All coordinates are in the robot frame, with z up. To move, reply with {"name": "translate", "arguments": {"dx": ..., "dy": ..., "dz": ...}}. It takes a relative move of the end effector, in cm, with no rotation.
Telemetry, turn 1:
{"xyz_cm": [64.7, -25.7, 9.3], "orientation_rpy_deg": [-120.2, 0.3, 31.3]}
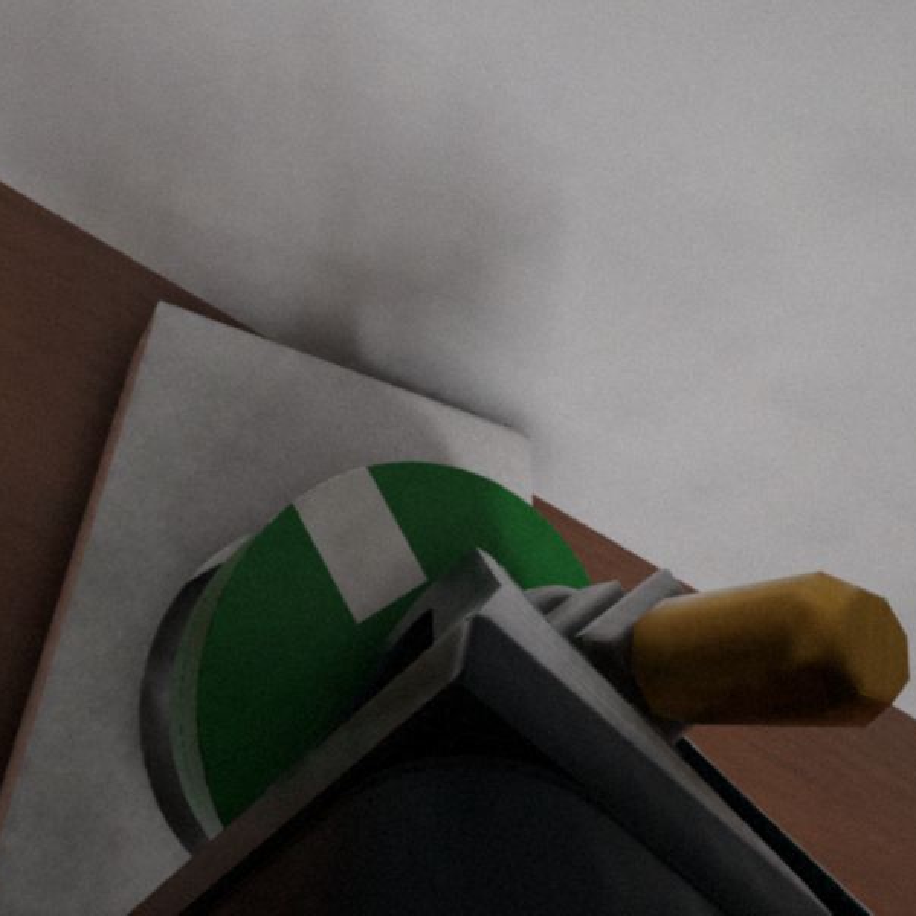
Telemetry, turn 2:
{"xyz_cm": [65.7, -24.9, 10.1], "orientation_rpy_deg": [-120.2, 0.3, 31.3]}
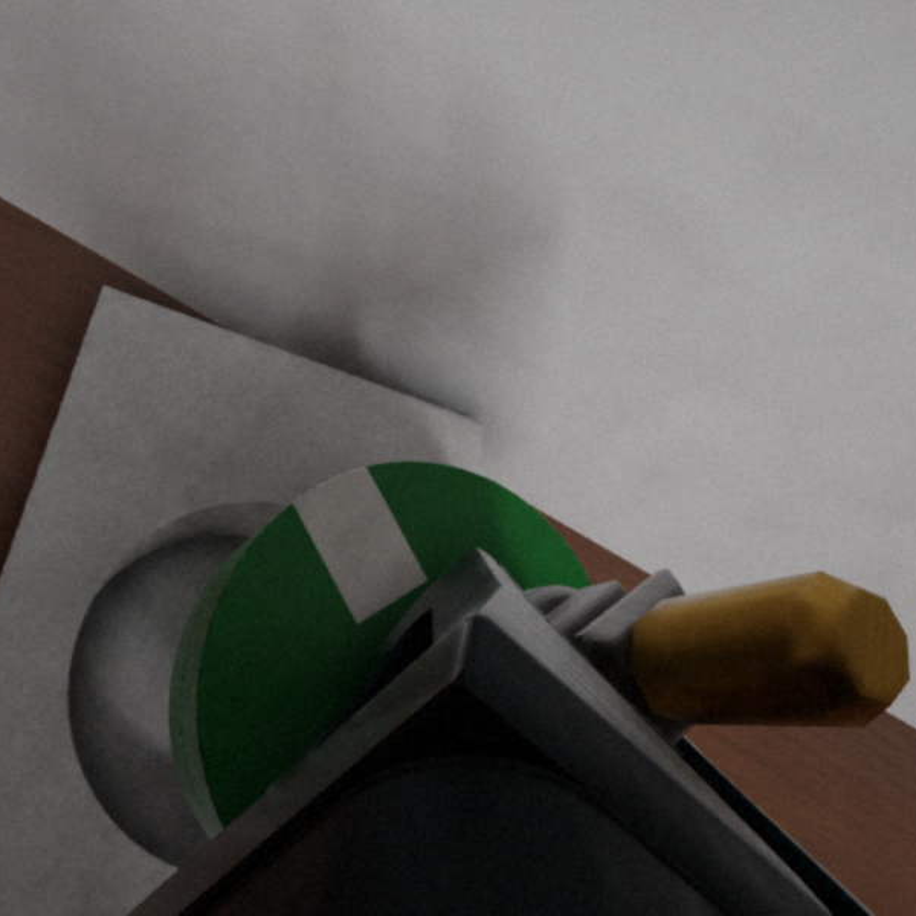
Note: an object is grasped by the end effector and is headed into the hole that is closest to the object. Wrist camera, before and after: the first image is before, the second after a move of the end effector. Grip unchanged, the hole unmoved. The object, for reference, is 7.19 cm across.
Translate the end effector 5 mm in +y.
{"name": "translate", "arguments": {"dx": 0.0, "dy": 0.5, "dz": 0.0}}
